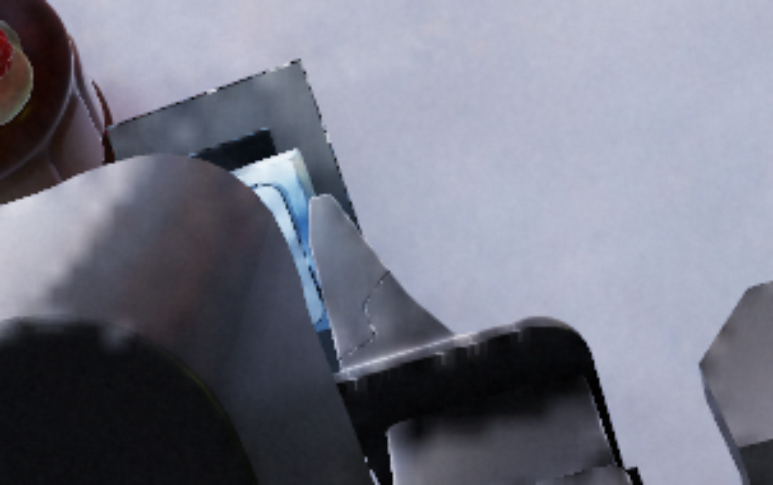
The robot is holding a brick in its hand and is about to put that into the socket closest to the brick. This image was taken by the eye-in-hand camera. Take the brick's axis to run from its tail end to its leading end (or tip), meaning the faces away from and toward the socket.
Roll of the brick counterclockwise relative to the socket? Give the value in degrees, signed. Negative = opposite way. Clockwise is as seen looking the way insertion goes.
0
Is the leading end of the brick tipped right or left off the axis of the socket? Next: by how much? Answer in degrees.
Can't tell exactly from this view: somewhere between 21° left and 16° right. I'd look again from closer, or from another side.
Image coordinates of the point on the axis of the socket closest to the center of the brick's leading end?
[250, 228]
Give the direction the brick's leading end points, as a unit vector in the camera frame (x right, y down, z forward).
[0.11, -0.18, 0.98]
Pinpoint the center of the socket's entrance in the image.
[252, 226]
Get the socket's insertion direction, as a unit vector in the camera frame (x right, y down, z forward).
[0.00, -0.02, 1.00]
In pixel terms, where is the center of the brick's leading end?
[287, 240]
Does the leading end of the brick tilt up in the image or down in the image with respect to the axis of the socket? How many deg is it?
Can't tell exactly from this view: somewhere between 40° up and 4° up. A closer look or another angle would help.
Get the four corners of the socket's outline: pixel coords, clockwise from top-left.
[177, 158], [267, 126], [326, 294], [236, 325]
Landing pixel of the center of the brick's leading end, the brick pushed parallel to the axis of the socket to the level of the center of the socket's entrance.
[288, 238]
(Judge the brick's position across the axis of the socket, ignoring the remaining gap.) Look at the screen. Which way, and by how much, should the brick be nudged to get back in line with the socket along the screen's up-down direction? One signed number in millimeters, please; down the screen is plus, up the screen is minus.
-2.4 mm
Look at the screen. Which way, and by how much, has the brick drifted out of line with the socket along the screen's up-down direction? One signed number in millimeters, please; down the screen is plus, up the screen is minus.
+2.4 mm
